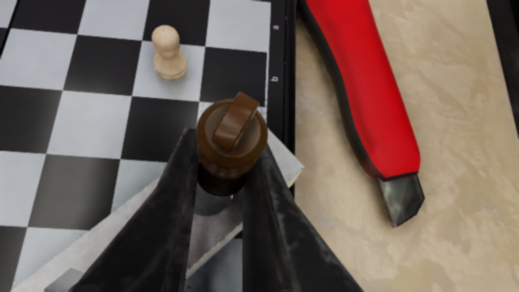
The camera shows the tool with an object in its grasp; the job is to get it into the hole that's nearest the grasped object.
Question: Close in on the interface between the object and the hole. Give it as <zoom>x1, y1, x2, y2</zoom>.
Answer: <zoom>100, 40, 330, 270</zoom>
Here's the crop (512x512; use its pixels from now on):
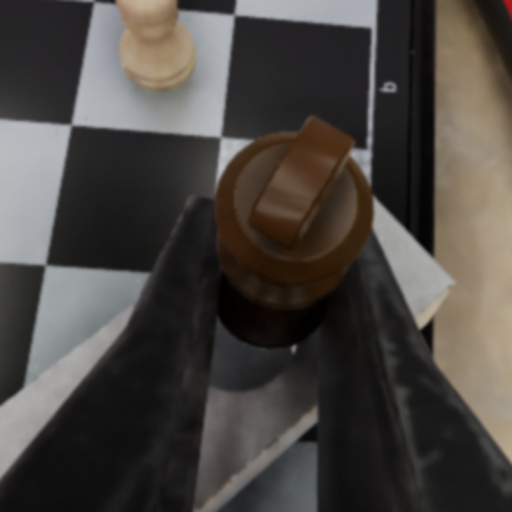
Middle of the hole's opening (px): (237, 332)
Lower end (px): (270, 295)
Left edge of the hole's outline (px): (176, 335)
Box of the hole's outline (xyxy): [177, 275, 297, 391]
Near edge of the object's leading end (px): (272, 351)
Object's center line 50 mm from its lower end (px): (300, 186)
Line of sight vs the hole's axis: 15°
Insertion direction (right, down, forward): [-0.10, 0.36, 0.93]
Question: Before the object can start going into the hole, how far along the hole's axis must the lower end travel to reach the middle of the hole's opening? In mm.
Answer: Can't tell exactly when looking along the axis: about 1 to 16 mm. A look from the side would help.
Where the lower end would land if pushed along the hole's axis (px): (270, 313)
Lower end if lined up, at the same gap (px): (236, 314)
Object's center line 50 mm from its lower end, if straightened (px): (275, 150)
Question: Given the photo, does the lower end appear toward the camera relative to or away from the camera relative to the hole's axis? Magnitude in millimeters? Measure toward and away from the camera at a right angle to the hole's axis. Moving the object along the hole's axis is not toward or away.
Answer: Away, 2.9 mm
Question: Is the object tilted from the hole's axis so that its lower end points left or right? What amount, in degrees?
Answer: Left, 3°
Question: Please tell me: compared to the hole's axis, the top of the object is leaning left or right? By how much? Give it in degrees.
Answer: Right, 3°
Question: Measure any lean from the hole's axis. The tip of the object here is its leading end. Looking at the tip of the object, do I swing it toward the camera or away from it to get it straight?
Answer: Toward
